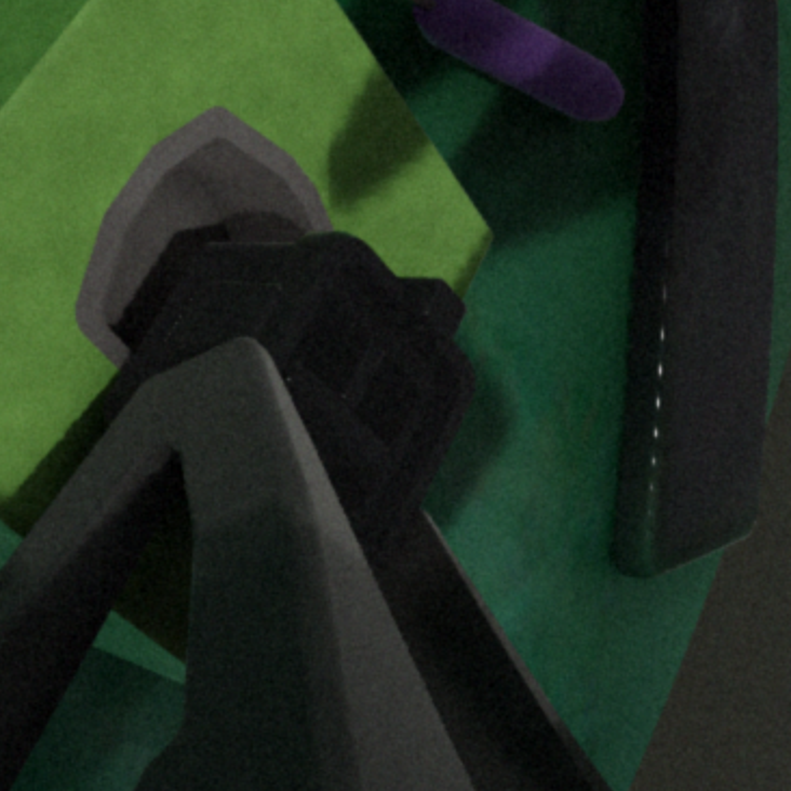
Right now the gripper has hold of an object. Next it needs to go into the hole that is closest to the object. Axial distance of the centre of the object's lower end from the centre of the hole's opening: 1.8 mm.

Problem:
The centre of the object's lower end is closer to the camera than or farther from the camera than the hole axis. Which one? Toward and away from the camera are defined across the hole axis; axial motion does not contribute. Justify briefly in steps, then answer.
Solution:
Leading end at (222, 387), hole at (228, 295)
Gap along the axis ≈ 1.8 mm
Pushed straight in, it lands at (211, 386)
Its miss has a component of 4.5 px closer to the camera
Scale that way ≈ 5.99 px/mm
Offset = 4.5 / 5.99 = 0.8 mm
Answer: closer
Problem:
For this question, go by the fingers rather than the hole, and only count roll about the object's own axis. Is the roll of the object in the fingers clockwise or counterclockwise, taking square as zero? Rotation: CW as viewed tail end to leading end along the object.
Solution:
counterclockwise
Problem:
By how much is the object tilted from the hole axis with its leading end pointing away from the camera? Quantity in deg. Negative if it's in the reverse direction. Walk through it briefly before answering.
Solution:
If it were straight, the object would be seen about 44° from end-on
It's seen about 40° from end-on
Its tail end leans 44 - 40 = 4° closer to the camera, so its leading end points farther from the camera
Answer: +4
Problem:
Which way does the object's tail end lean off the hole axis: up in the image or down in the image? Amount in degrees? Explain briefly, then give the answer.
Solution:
Leading end at (222, 387)
20 mm back along its center line: (341, 404)
If it were straight, that would be at (349, 407)
The difference has a component of 2.8 px up in the image
At about 9.1 px/mm, that's 2.8 / 9.1 = 0.3 mm
Its tail end leans asin(0.3 / 20) = 1° that way, so its leading end points down in the image
Answer: up, 1 degree
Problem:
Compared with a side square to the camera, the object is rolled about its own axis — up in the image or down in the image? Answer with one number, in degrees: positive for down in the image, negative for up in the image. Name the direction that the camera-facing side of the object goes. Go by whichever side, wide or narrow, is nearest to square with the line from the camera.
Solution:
-28
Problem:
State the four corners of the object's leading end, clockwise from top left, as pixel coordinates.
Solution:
(206, 232), (334, 364), (238, 535), (90, 412)
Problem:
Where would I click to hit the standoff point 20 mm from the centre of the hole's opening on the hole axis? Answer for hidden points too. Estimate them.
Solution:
(353, 306)
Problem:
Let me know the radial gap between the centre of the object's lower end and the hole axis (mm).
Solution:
11.2 mm
